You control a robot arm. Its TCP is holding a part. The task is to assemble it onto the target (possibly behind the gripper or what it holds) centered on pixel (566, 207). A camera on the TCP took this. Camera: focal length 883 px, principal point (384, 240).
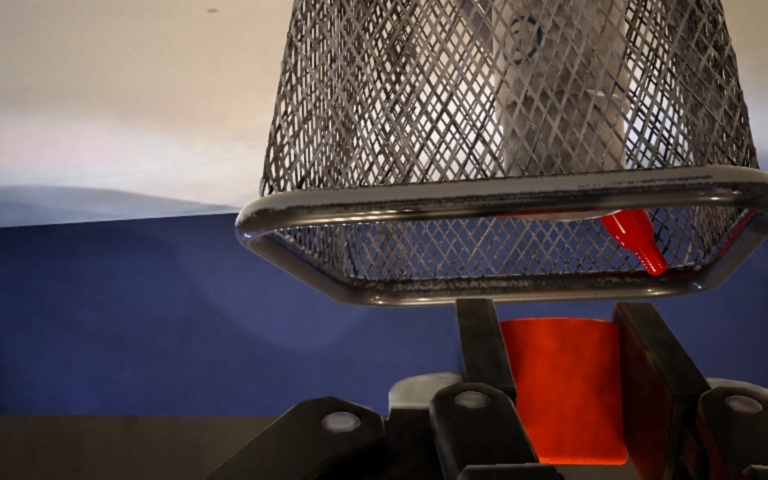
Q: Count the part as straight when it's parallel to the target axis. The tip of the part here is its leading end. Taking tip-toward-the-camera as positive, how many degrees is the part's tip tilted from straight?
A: -1.9 degrees
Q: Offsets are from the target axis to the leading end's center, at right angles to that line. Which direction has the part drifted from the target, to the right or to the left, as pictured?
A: It has drifted to the left.
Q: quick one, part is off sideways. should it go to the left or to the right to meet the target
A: to the right
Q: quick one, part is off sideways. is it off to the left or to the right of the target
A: to the left
